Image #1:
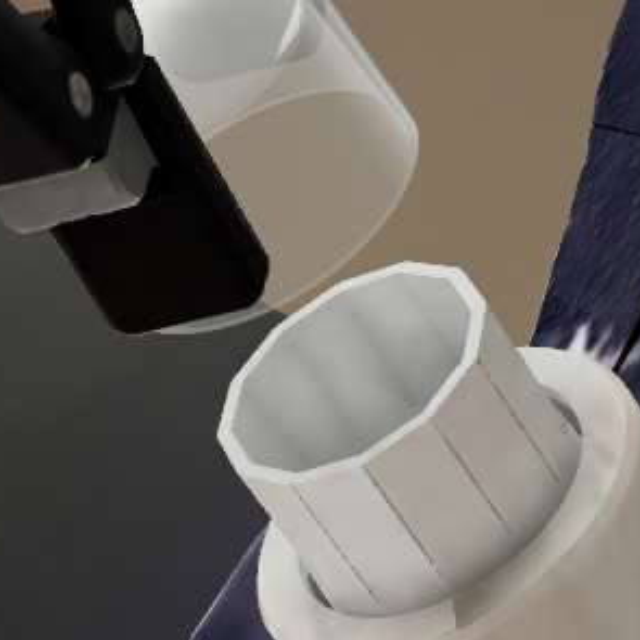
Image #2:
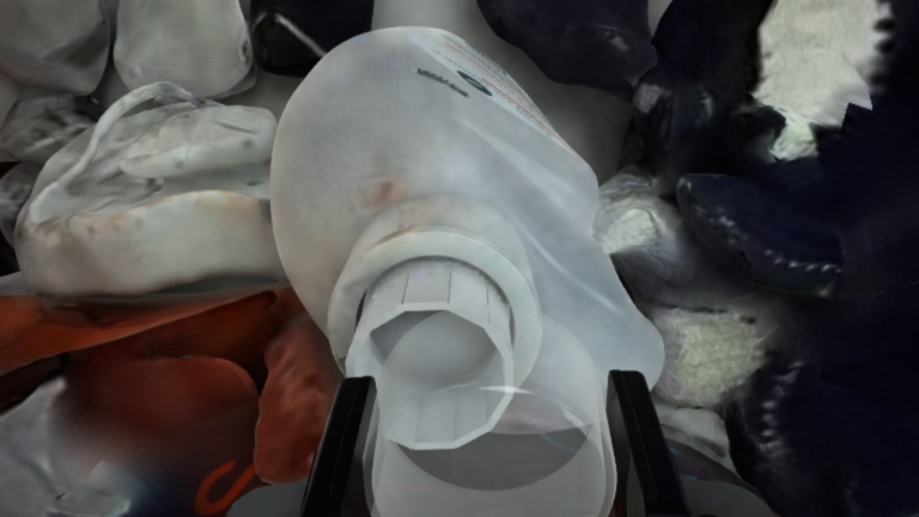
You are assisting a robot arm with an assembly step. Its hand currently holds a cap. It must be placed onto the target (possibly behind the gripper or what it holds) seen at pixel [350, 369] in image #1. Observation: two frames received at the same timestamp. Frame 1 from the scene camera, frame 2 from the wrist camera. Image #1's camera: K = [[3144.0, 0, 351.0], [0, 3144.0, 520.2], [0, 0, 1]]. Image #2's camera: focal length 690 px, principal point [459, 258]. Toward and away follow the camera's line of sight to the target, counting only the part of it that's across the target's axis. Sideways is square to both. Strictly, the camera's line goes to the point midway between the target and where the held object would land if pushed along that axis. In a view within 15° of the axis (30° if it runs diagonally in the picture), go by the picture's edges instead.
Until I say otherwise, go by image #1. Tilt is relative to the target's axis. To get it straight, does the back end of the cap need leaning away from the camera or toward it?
Away from the camera

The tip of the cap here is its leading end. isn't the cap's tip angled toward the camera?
no

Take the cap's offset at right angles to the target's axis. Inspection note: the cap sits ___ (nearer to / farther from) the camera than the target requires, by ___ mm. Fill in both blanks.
Farther from, 14.0 mm
